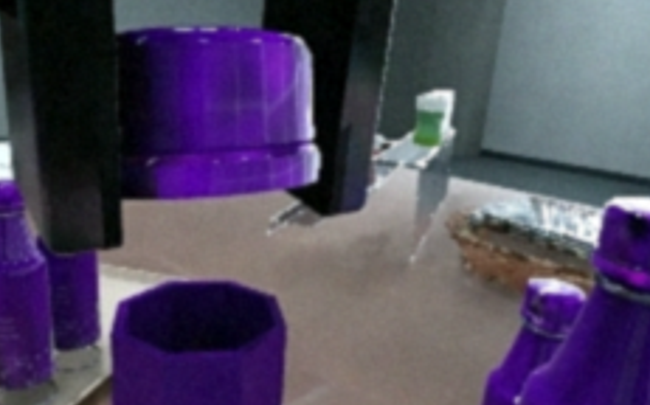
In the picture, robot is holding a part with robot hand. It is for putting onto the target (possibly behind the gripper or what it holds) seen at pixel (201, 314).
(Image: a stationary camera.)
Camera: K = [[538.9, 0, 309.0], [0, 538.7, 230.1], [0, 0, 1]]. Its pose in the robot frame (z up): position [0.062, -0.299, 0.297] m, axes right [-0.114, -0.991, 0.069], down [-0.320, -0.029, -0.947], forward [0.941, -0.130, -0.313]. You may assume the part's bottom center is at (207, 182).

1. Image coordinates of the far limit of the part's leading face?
(208, 172)
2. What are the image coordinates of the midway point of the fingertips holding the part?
(201, 200)
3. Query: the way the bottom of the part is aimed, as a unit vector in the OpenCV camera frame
[0.04, 0.98, 0.21]
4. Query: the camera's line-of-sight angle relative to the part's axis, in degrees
84°
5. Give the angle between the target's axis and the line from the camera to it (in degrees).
63°
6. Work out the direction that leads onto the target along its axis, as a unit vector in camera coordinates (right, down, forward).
[-0.07, 0.95, 0.31]
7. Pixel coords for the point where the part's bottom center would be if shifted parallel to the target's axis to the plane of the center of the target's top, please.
(206, 306)
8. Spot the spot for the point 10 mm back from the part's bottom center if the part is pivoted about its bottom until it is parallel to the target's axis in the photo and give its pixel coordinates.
(208, 104)
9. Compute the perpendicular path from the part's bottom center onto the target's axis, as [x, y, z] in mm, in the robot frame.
[-2.2, 0.5, 0.0]
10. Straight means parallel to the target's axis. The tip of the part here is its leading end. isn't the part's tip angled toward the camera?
yes
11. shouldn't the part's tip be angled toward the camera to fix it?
no
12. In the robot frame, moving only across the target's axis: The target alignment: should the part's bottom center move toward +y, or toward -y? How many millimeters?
+y, 0.5 mm
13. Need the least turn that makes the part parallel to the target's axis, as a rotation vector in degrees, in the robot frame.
[6, -7, 0]
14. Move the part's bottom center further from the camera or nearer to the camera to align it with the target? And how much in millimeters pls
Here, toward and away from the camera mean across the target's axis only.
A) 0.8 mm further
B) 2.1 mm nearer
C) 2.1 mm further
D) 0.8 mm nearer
B
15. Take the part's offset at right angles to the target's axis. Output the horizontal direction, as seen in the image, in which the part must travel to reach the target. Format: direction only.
left
